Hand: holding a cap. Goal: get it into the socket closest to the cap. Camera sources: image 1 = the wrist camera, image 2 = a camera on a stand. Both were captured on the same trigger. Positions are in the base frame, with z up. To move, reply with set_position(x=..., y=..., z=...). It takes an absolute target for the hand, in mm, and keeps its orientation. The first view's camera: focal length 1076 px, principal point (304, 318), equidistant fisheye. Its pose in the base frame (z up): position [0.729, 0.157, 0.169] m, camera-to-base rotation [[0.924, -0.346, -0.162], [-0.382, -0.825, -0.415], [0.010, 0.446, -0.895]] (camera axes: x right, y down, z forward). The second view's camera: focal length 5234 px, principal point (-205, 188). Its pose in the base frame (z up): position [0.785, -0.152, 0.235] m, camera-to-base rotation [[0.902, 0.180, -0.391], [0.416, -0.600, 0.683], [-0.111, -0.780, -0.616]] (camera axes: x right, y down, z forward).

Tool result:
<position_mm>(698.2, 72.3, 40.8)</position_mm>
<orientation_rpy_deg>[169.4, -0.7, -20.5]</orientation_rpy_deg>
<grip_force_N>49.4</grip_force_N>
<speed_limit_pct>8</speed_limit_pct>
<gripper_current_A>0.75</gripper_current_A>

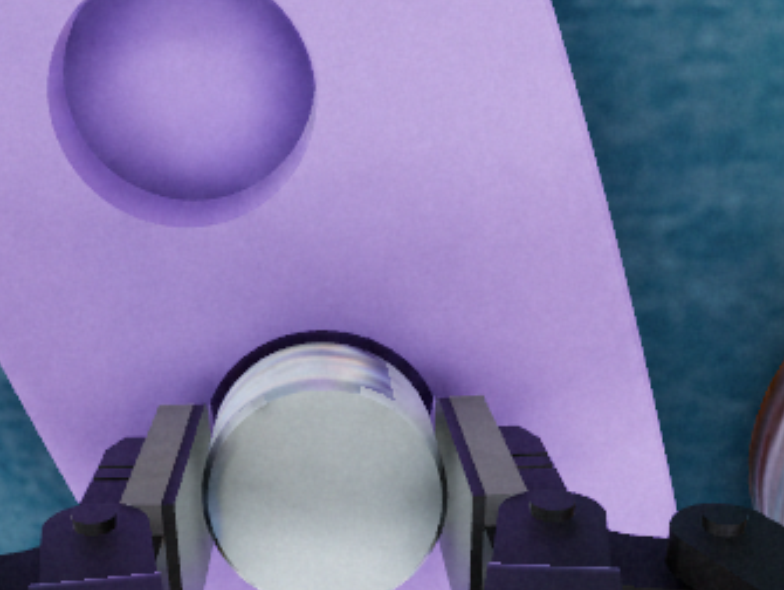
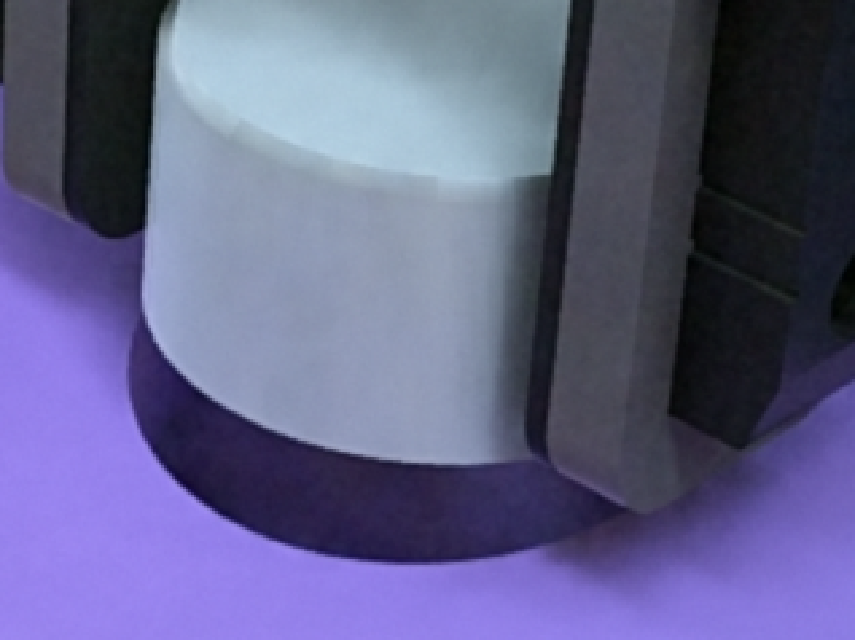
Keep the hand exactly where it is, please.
set_position(x=698.2, y=72.3, z=40.8)
